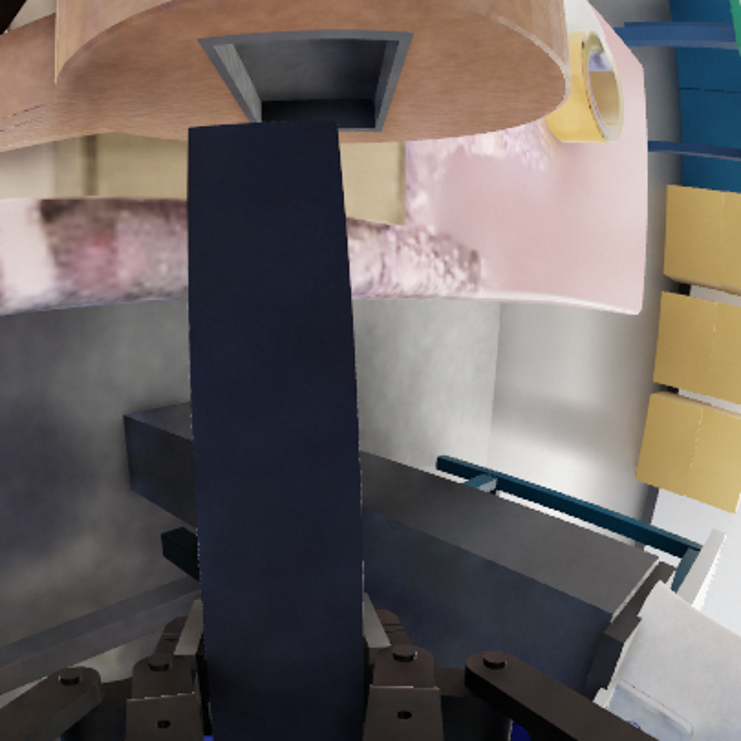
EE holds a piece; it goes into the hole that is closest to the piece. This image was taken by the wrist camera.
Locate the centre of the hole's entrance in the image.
(313, 93)

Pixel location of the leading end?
(264, 193)

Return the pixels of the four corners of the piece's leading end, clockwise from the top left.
(187, 126), (337, 120), (315, 240), (217, 244)

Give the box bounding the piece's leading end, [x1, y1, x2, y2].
[187, 120, 337, 244]

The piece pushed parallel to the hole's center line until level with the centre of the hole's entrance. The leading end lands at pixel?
(262, 106)

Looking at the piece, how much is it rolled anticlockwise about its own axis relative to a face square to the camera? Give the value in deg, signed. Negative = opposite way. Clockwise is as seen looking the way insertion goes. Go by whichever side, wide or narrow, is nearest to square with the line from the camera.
0

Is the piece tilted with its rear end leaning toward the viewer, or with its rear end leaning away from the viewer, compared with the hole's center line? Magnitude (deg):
20° toward

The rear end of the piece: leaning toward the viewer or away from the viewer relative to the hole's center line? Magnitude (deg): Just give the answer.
20° toward

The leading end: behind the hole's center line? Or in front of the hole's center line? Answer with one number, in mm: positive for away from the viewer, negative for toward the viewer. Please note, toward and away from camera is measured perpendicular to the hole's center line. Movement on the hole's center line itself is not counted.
12

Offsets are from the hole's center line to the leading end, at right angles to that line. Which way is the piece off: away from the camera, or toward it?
away

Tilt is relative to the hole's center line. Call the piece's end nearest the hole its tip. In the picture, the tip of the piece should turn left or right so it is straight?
right

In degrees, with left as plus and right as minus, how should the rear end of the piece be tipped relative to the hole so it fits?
+2°

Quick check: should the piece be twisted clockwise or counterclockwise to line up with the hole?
counterclockwise

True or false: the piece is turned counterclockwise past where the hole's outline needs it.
False
